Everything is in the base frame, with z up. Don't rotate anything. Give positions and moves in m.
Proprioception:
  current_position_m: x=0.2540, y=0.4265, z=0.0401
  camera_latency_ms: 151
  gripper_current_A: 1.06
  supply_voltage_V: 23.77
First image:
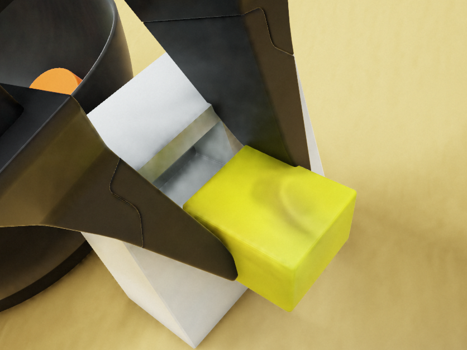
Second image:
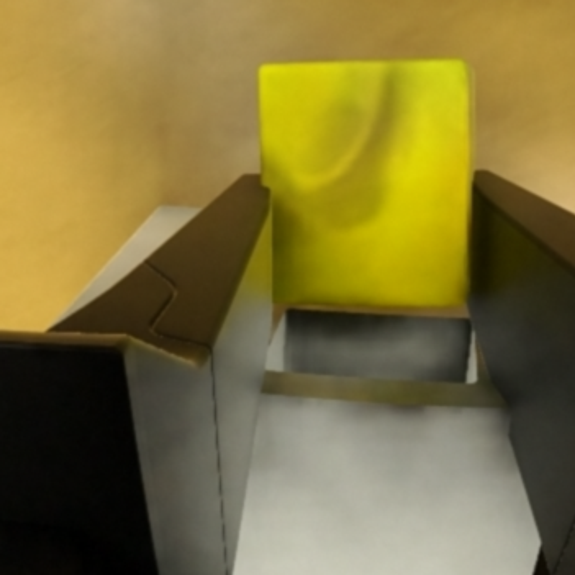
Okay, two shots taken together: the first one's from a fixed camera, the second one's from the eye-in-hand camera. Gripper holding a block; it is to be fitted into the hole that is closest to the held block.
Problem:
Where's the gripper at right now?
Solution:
x=0.2540, y=0.4265, z=0.0401

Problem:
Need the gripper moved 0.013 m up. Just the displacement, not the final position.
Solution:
x=0.0000, y=0.0000, z=0.0130
